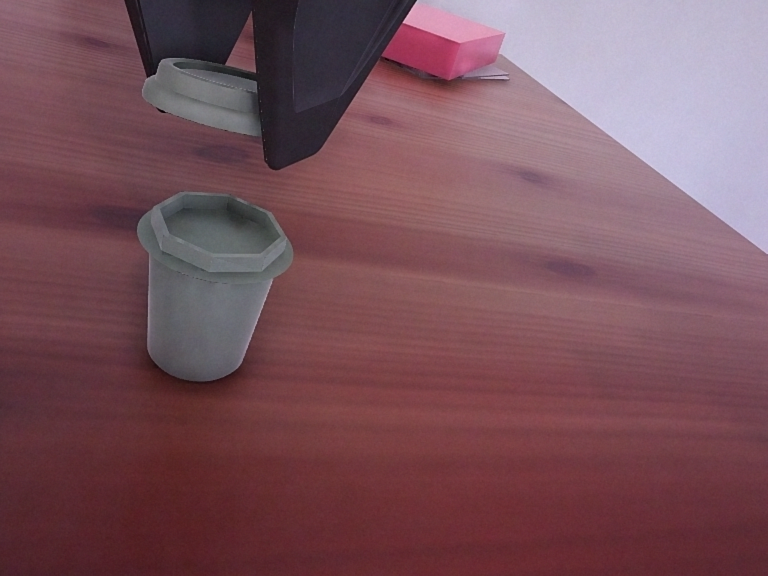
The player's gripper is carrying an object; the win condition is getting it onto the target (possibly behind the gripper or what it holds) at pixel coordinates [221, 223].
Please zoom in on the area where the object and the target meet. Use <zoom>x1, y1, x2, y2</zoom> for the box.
<zoom>50, 0, 380, 330</zoom>
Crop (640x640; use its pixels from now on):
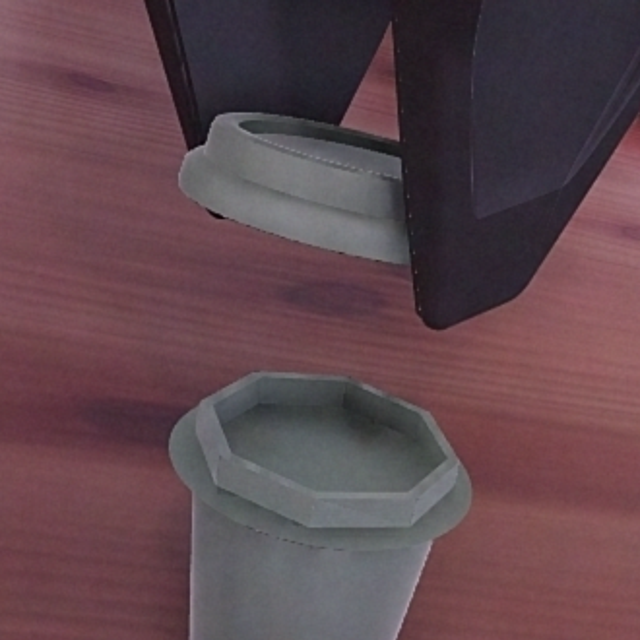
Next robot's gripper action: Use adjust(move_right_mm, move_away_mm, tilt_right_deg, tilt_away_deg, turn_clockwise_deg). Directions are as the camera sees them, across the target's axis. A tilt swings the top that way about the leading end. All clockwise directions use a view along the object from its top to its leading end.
adjust(1.8, 0.9, 1, -9, 0)
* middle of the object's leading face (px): (357, 220)
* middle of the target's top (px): (332, 432)
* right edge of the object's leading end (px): (522, 258)
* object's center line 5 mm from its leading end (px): (365, 173)
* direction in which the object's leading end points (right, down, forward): [-0.25, 0.89, 0.38]
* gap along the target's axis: 26.4 mm
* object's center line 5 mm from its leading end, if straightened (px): (365, 175)
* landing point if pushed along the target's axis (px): (316, 432)
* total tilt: 9.5 deg
